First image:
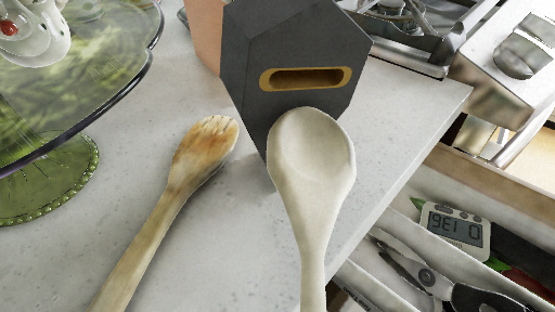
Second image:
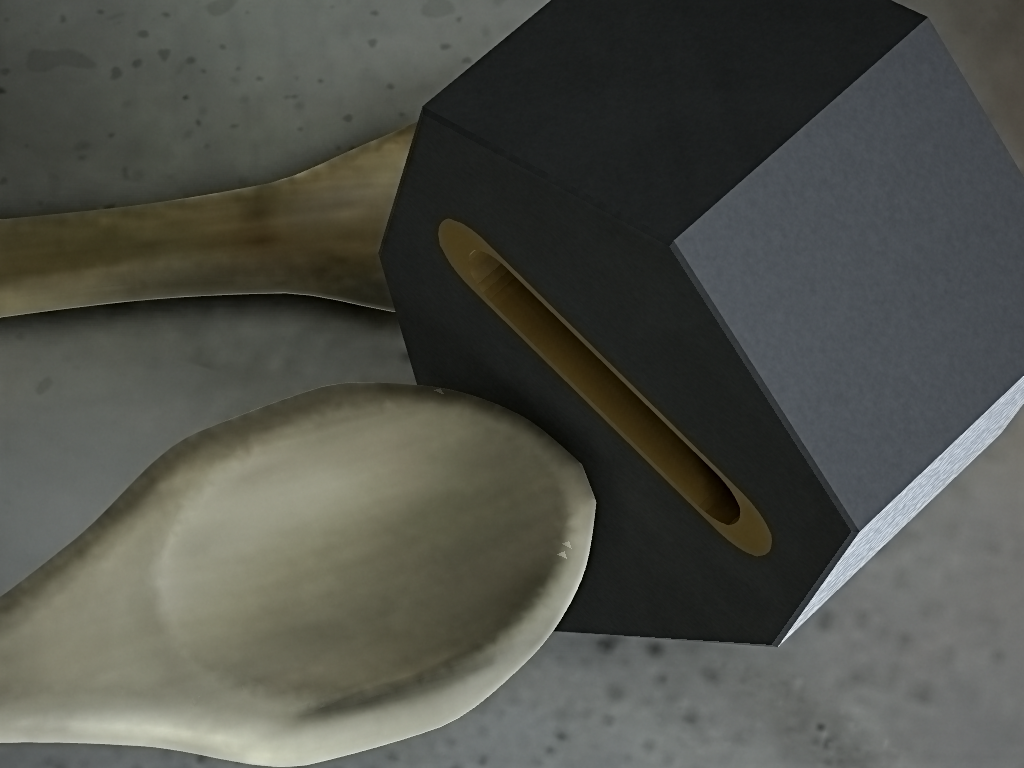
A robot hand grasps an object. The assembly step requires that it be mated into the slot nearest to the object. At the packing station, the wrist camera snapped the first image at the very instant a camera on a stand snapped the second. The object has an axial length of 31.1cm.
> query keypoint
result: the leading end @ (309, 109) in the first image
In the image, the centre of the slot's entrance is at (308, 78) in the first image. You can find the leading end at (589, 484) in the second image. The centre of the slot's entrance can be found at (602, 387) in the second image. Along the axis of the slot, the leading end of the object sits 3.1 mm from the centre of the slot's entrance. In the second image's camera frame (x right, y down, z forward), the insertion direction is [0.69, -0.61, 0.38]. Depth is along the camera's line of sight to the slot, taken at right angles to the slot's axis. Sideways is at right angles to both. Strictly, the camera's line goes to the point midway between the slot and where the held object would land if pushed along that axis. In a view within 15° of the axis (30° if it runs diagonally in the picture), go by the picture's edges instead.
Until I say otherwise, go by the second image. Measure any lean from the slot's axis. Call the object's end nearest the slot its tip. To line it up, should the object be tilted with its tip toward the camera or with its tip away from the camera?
Tilt it 11.6° with its tip away from the camera.
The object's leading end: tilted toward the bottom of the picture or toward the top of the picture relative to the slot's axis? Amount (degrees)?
down, 23.2°
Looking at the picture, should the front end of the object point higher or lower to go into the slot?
higher
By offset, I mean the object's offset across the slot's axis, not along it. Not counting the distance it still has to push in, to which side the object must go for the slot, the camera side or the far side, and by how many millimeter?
To the camera side, 21.0 mm.
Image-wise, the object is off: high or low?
Low
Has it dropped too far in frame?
Yes
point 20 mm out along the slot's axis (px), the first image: (323, 95)
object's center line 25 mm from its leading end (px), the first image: (310, 134)
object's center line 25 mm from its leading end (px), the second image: (432, 536)
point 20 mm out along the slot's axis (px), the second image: (506, 472)
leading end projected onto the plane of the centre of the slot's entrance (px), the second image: (603, 471)
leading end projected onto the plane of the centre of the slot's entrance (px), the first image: (307, 107)
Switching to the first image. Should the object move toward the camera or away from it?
toward
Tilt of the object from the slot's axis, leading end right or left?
right
